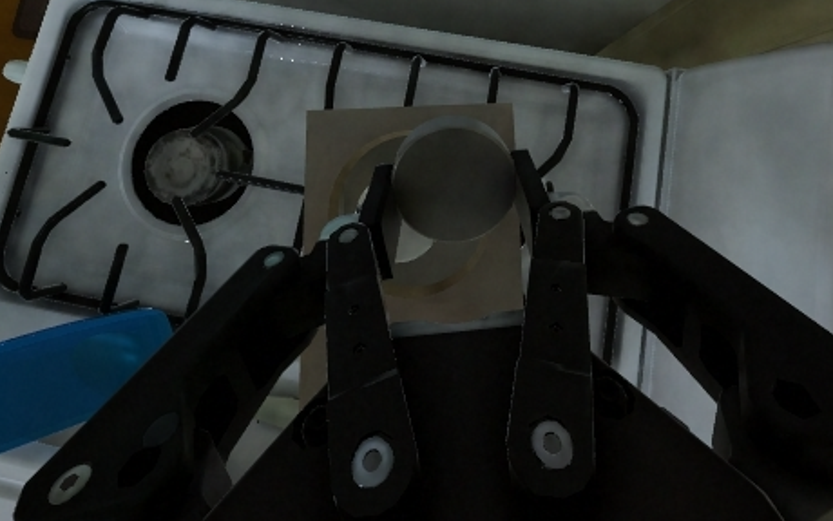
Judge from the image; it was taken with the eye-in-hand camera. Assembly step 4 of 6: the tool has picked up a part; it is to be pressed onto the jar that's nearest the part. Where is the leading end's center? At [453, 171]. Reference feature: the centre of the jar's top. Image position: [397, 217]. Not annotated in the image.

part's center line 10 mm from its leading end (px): [453, 182]
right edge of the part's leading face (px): [511, 170]
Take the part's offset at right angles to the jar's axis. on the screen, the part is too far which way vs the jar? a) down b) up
b
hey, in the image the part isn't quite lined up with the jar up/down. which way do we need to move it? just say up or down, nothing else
down
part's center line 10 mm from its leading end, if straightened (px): [452, 173]
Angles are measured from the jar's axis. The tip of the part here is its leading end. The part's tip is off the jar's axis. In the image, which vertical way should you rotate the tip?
Down
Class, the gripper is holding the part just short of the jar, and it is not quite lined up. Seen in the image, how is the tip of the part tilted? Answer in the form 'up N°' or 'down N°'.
up 20°
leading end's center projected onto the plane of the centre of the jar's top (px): [454, 167]
